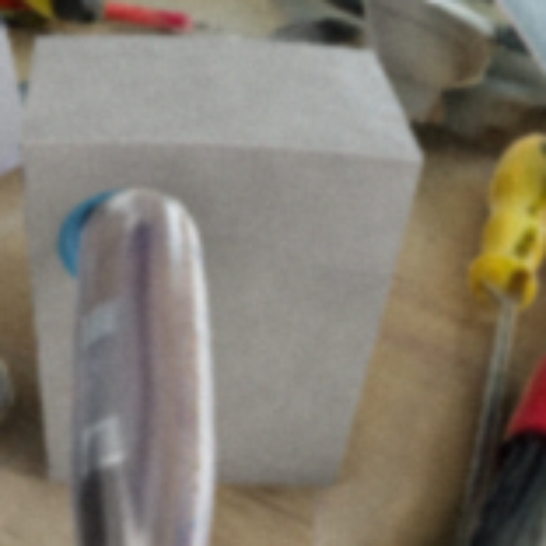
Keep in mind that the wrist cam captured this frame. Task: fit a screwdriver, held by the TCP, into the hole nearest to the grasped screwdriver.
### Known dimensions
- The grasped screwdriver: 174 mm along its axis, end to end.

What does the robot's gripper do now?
Shift the screwdriver 1.9 mm left and 12.6 mm away from the camera. Then guide it straight in.
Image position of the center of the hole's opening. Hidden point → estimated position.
(127, 245)
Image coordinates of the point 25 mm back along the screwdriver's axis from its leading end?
(140, 332)
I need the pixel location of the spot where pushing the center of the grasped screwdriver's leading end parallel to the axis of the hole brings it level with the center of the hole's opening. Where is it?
(137, 182)
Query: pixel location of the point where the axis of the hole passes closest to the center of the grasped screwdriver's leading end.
(127, 290)
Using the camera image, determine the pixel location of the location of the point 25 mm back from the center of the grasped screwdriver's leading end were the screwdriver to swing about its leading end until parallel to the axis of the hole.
(141, 331)
